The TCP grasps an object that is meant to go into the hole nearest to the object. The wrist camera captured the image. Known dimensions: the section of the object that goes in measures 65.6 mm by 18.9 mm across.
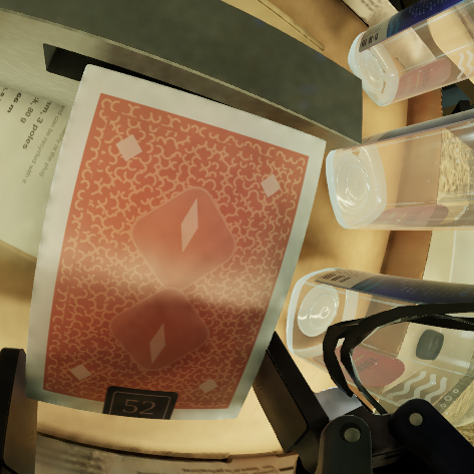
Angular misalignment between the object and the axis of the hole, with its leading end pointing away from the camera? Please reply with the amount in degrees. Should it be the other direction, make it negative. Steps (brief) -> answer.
If it were straight, the object would be seen about 68° from end-on
It's seen about 77° from end-on
Its back end leans 77 - 68 = 9° away from the camera, so its leading end points towards the camera
=> -9

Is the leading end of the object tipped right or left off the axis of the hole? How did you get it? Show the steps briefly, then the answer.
Leading end at (209, 108)
50 mm back along its center line: (163, 288)
If it were straight, that would be at (169, 298)
The difference has a component of 5.3 px left
At about 3.87 px/mm, that's 5.3 / 3.87 = 1.4 mm
Its back end leans asin(1.4 / 50) = 2° that way, so its leading end points right
=> right

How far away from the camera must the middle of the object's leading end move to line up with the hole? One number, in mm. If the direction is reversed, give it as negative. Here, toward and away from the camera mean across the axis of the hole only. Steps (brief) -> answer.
Leading end at (209, 108), hole at (150, 91)
Gap along the axis ≈ 4.4 mm
Pushed straight in, it lands at (212, 93)
Its miss has a component of 12.8 px towards the camera
Scale that way ≈ 1.43 px/mm
Offset = 12.8 / 1.43 = 9.0 mm
=> 9.0

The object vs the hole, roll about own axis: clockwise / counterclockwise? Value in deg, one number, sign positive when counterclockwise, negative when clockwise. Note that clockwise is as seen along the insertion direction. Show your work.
Across its leading end, its midline runs from (89, 72) to (308, 142)
Matched to the hole, that would run from (89, 69) to (302, 142)
So it's rolled about 6° counterclockwise
=> 6

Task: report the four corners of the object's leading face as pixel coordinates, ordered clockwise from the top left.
(86, 61), (327, 140), (292, 143), (92, 81)

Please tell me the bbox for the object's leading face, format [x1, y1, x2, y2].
[86, 61, 327, 143]

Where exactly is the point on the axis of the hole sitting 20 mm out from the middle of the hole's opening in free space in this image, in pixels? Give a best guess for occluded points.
(133, 156)
